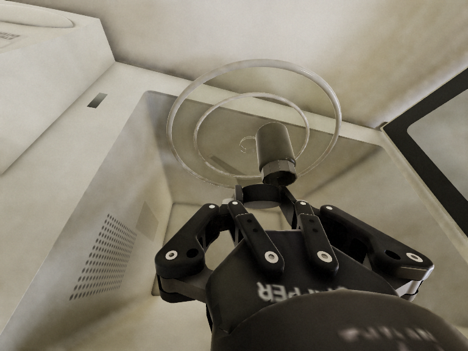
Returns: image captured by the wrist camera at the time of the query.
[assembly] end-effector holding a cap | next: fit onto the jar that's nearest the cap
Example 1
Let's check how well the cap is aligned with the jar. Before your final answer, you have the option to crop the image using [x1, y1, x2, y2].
[230, 110, 370, 250]
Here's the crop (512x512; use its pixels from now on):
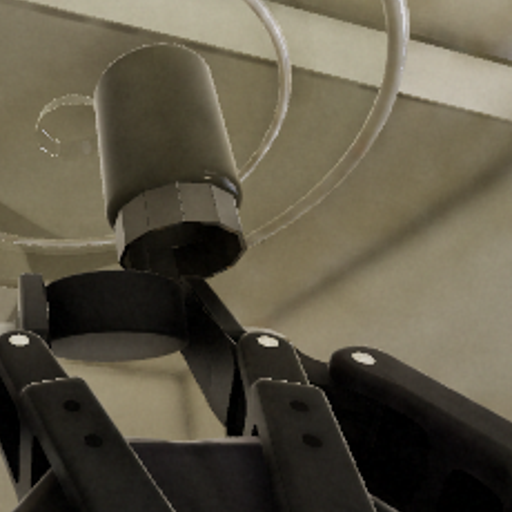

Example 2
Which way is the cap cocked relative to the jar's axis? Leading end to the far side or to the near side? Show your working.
If it were straight, the cap would be seen about 63° from end-on
It's seen about 72° from end-on
Its back end leans 72 - 63 = 9° to the far side, so its leading end points to the near side
So: near side

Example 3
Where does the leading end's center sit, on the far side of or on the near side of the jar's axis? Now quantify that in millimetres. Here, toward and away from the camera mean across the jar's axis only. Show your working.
Leading end at [109, 292], jar at [181, 255]
Gap along the axis ≈ 8.2 mm
Pushed straight on, it lands at [106, 268]
Its miss has a component of 3.1 px to the far side
Scale that way ≈ 1.62 px/mm
Offset = 3.1 / 1.62 = 1.9 mm
So: 1.9 mm to the far side
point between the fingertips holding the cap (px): [106, 307]
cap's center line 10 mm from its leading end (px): [111, 324]
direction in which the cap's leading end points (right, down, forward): [0.01, -0.92, 0.40]
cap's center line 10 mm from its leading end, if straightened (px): [112, 322]
